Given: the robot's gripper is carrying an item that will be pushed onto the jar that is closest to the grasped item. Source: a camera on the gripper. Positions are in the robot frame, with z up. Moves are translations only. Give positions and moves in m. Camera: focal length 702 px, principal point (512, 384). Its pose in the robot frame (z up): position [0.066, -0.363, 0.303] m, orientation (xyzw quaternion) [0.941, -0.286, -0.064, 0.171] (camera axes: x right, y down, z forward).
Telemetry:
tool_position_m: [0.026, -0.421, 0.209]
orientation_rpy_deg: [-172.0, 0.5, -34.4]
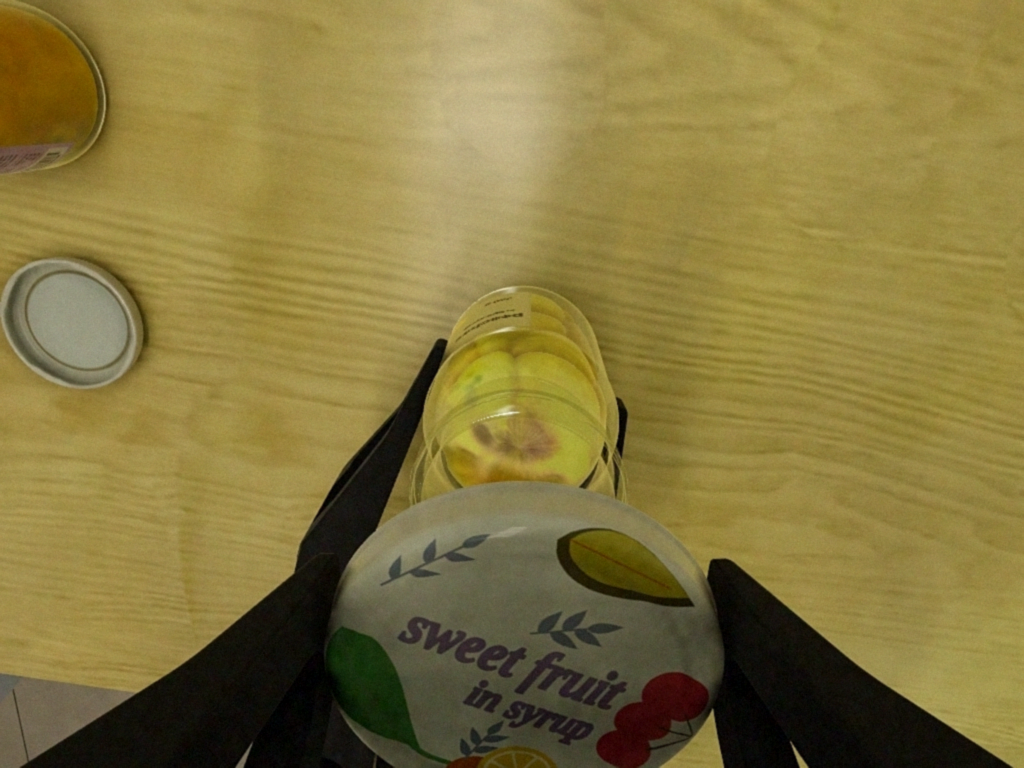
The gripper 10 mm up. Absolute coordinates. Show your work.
Now at [0.026, -0.421, 0.209]
Move by [0.000, 0.000, 0.010]
x: 0.026 + 0.000 = 0.026
y: -0.421 + 0.000 = -0.421
z: 0.209 + 0.010 = 0.219
=> [0.026, -0.421, 0.219]
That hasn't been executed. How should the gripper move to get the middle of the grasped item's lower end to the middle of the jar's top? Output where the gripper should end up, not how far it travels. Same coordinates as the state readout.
[0.016, -0.433, 0.146]
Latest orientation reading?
[-172.0, 0.5, -34.4]
